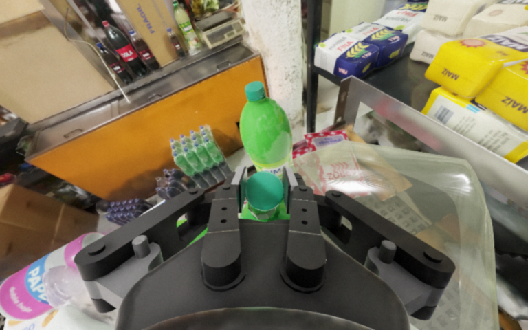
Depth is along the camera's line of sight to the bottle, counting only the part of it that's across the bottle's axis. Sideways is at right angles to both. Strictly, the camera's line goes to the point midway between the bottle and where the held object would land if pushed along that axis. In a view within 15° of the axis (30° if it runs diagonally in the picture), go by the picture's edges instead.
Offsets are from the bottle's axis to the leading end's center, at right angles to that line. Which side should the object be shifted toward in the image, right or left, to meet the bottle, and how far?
Left, 7 mm
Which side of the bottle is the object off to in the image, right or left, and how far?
Right, 7 mm
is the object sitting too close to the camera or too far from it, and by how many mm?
too close to the camera, 3 mm
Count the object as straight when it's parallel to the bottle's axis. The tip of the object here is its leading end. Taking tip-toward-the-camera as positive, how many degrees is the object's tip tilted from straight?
-24 degrees
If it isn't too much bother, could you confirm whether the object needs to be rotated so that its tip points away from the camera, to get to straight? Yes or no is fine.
No
